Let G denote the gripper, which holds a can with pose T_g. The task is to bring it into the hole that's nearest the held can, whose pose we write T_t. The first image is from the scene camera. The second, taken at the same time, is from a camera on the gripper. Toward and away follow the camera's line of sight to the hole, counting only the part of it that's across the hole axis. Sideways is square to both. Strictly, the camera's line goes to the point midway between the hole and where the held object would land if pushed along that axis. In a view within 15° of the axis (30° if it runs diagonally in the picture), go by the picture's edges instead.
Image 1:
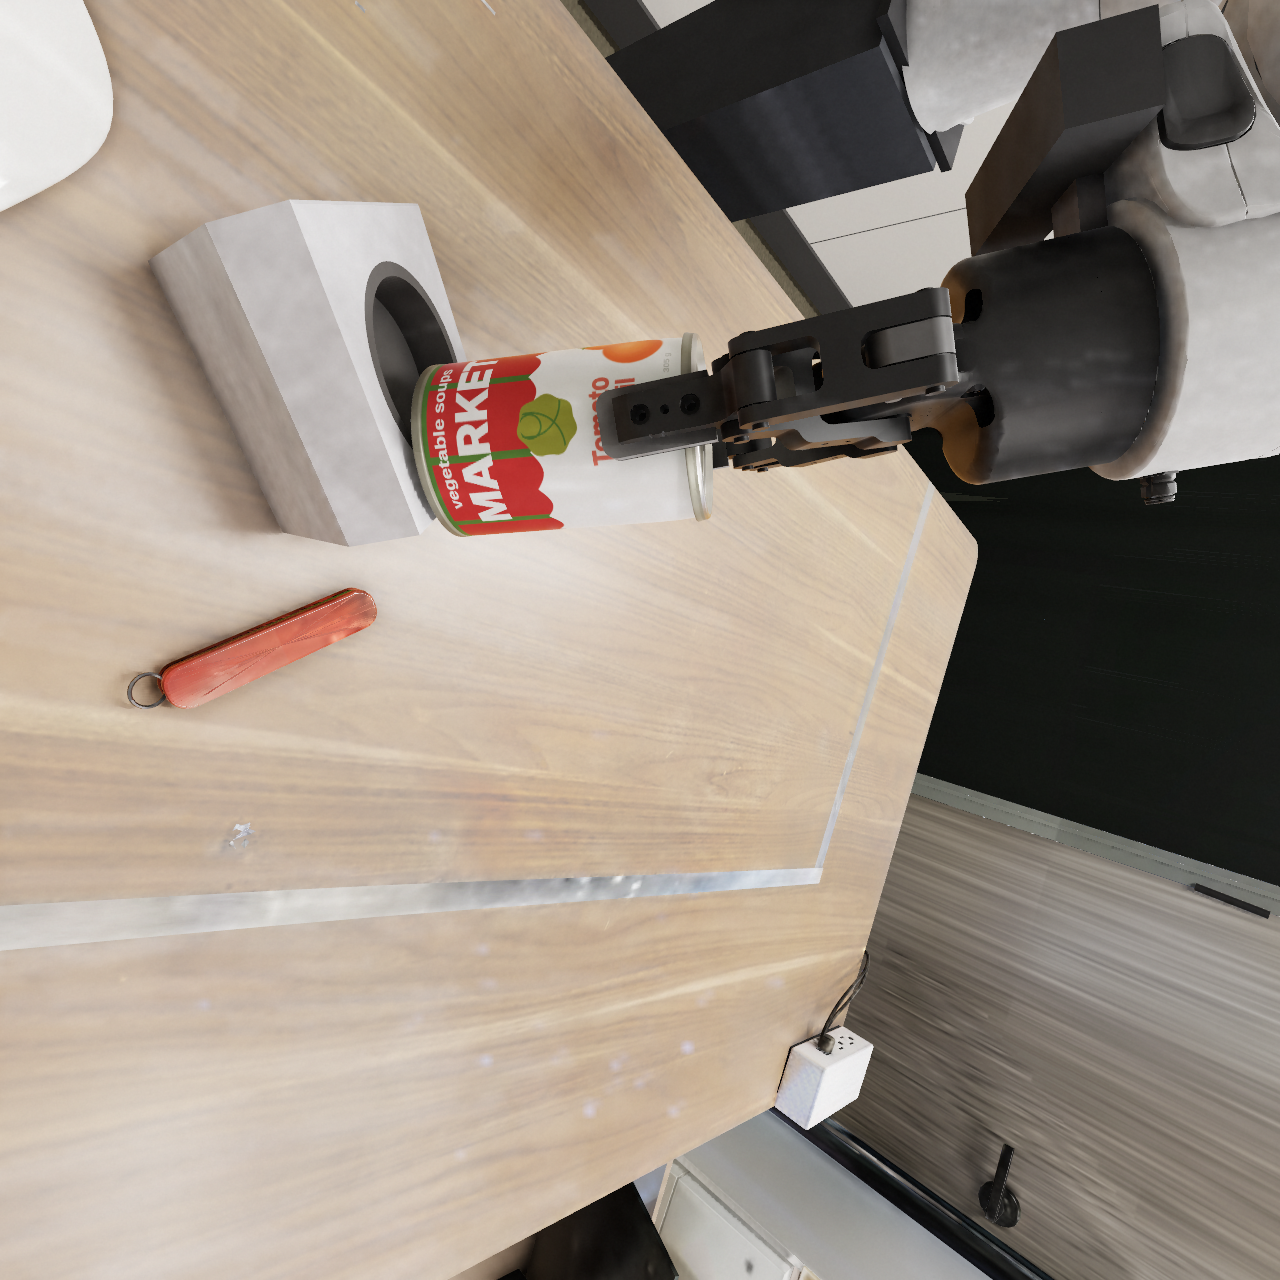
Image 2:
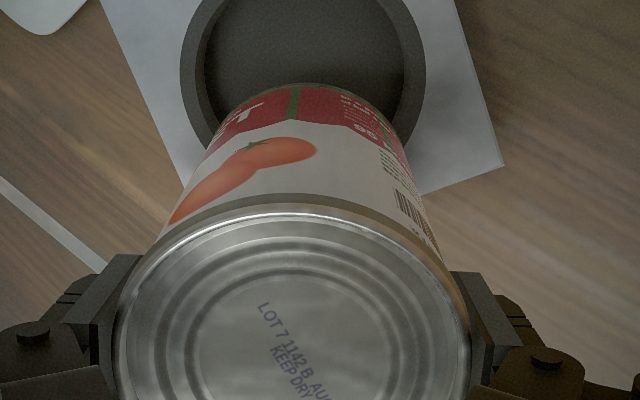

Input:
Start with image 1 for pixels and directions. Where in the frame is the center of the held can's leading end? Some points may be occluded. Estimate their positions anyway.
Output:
[451, 453]

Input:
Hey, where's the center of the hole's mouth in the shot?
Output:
[423, 371]

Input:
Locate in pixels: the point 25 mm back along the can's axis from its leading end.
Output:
[511, 447]

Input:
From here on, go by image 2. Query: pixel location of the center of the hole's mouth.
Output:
[302, 82]

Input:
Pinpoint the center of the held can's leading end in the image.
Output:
[306, 184]

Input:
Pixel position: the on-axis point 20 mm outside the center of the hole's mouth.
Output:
[300, 90]

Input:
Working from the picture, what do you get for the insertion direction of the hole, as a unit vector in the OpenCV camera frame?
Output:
[0.00, -0.28, 0.96]

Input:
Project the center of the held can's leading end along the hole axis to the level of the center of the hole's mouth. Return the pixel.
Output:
[306, 180]

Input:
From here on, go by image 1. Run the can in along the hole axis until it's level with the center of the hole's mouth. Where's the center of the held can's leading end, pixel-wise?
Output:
[440, 455]

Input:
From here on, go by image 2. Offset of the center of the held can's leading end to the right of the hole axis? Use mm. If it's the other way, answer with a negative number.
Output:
1.0

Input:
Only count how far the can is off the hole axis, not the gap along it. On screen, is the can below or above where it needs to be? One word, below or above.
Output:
below

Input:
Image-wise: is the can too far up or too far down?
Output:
Too far down

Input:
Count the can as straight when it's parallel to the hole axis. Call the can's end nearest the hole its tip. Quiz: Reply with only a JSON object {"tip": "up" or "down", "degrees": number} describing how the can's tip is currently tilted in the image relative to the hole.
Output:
{"tip": "up", "degrees": 4.8}

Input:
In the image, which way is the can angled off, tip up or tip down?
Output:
Tip up

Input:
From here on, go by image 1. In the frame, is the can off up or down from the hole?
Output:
down

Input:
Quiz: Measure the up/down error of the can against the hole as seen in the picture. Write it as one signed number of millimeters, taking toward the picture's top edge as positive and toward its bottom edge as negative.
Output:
-31.9 mm
